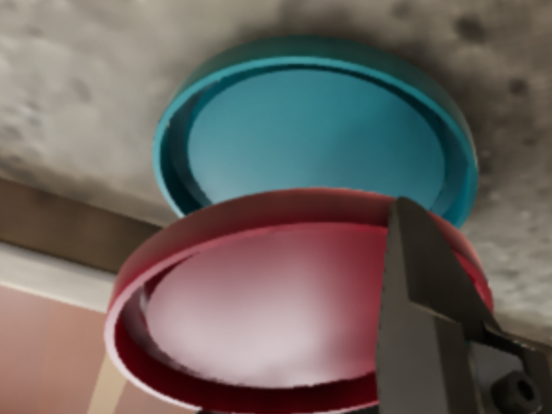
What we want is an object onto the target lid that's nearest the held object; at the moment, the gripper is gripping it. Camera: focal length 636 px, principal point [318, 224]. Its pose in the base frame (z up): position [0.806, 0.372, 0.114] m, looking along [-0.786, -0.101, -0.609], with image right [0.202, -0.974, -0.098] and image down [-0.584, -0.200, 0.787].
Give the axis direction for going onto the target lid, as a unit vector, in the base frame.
[0.00, 0.00, -1.00]

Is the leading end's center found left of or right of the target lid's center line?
Right

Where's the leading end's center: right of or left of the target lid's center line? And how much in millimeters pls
0.9 mm right

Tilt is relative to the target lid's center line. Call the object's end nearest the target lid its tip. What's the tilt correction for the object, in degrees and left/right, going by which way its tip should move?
11° right

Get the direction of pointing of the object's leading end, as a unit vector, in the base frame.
[-0.06, 0.18, -0.98]

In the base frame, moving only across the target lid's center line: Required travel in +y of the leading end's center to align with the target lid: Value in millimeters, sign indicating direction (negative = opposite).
+1.0

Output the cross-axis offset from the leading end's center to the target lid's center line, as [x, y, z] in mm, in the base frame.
[1.3, 1.0, 0.0]

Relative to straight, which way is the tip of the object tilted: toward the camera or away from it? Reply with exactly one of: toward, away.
away

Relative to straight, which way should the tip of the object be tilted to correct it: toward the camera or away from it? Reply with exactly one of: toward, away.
toward

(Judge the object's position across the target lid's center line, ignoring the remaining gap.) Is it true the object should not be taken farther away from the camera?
Yes

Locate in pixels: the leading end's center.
[300, 307]

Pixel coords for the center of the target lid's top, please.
[312, 188]

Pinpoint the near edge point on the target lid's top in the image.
[330, 56]

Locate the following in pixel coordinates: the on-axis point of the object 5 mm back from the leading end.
[301, 326]

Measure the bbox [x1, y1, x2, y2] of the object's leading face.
[111, 184, 479, 386]

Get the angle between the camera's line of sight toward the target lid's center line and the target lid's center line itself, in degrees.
49

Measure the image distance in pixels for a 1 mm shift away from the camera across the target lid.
2.6

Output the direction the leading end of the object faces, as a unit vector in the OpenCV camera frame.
[-0.09, -0.78, 0.62]

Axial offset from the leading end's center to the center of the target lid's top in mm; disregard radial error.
33.5 mm

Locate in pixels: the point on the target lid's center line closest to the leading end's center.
[296, 303]

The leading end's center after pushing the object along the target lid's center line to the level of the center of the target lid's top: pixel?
[315, 192]

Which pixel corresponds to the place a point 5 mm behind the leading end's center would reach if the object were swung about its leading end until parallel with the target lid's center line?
[297, 326]

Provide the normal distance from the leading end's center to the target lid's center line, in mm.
1.7
